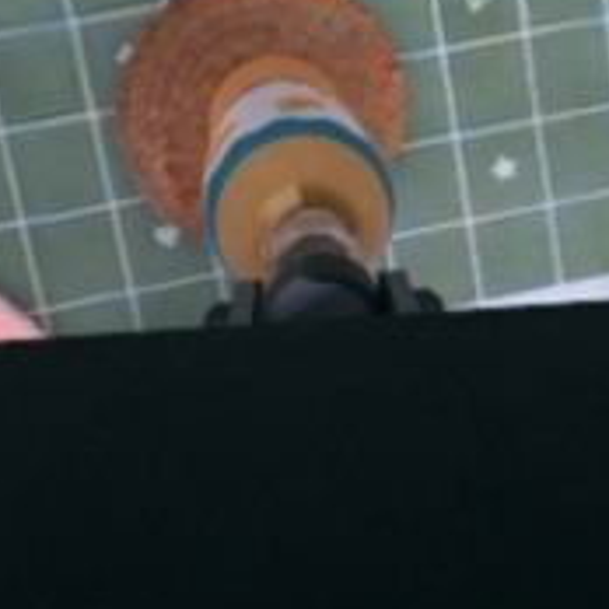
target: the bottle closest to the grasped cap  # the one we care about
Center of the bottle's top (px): (316, 271)
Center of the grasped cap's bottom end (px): (322, 303)
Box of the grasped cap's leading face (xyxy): [265, 249, 378, 355]
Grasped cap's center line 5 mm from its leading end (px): (322, 312)
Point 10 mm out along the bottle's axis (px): (320, 288)
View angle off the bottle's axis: 24.2°
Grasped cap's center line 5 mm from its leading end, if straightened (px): (324, 312)
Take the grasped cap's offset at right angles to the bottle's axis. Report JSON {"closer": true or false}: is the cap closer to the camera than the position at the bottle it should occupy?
{"closer": false}
